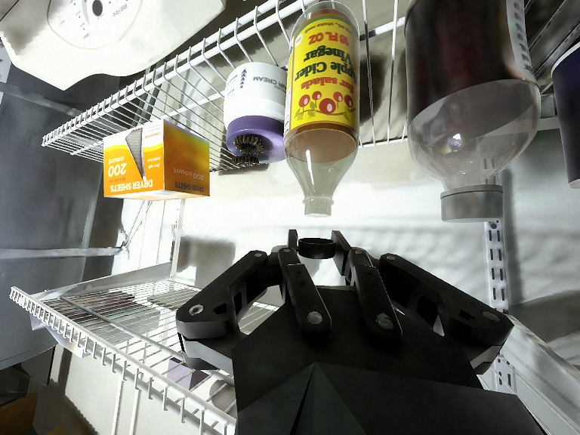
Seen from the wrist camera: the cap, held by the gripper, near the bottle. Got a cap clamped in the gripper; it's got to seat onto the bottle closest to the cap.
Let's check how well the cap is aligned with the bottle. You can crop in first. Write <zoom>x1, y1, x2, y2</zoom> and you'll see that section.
<zoom>270, 170, 370, 270</zoom>
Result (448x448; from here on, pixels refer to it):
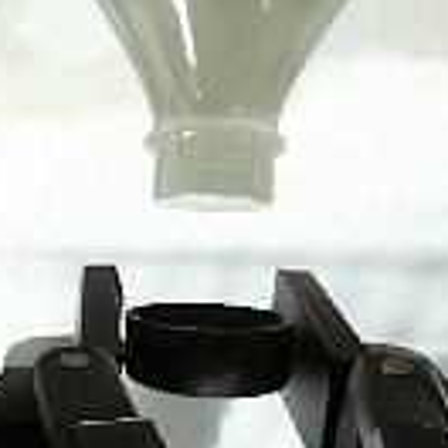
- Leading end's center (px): (208, 315)
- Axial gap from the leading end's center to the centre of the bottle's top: 22 mm
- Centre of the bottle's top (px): (211, 205)
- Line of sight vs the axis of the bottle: 82.1°
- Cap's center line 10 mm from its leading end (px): (206, 369)
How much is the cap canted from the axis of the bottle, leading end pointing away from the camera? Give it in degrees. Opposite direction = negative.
-10.3
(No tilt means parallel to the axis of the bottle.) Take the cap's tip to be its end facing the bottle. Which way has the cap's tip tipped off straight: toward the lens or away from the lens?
Toward the lens, by 10.3°.
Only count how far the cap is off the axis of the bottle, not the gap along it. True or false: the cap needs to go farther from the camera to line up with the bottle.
True
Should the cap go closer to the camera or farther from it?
Farther
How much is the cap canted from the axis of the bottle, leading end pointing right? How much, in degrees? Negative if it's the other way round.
-0.2
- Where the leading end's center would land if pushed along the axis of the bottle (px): (213, 193)
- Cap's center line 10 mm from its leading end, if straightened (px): (205, 370)
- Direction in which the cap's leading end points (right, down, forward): [0.03, -1.00, -0.05]
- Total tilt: 10.3°
